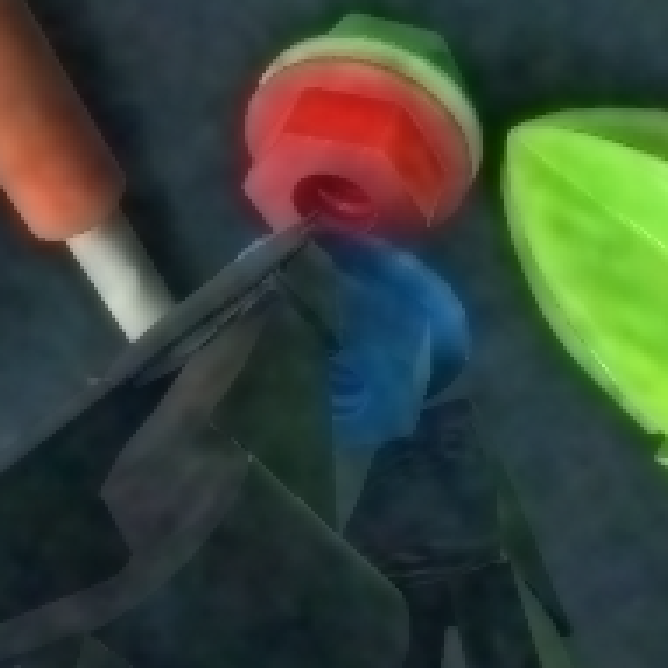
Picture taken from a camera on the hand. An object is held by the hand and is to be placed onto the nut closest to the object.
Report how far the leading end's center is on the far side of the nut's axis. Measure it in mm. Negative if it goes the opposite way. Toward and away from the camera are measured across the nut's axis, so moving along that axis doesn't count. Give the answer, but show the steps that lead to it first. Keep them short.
Leading end at (347, 316), nut at (333, 207)
Gap along the axis ≈ 13.0 mm
Pushed straight on, it lands at (372, 249)
Its miss has a component of 24.5 px farther from the camera
Scale that way ≈ 4.61 px/mm
Offset = 24.5 / 4.61 = 5.3 mm
Final answer: 5.3
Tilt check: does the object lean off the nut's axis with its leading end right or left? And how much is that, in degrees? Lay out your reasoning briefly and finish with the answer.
Leading end at (347, 316)
10 mm back along its center line: (328, 371)
If it were straight, that would be at (325, 373)
The difference has a component of 1.0 px right
At about 7.6 px/mm, that's 1.0 / 7.6 = 0.1 mm
Its tail end leans asin(0.1 / 10) = 1° that way, so its leading end points left
Final answer: 1° left
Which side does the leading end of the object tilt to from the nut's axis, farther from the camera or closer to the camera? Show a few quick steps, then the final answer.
Leading end at (347, 316)
10 mm back along its center line: (328, 371)
If it were straight, that would be at (325, 373)
The difference has a component of 3.1 px closer to the camera
At about 4.22 px/mm, that's 3.1 / 4.22 = 0.7 mm
Its tail end leans asin(0.7 / 10) = 4° that way, so its leading end points farther from the camera
Final answer: Farther
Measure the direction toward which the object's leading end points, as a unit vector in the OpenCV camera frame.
[0.25, -0.73, 0.64]
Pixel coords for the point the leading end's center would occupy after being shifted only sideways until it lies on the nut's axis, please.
(305, 274)
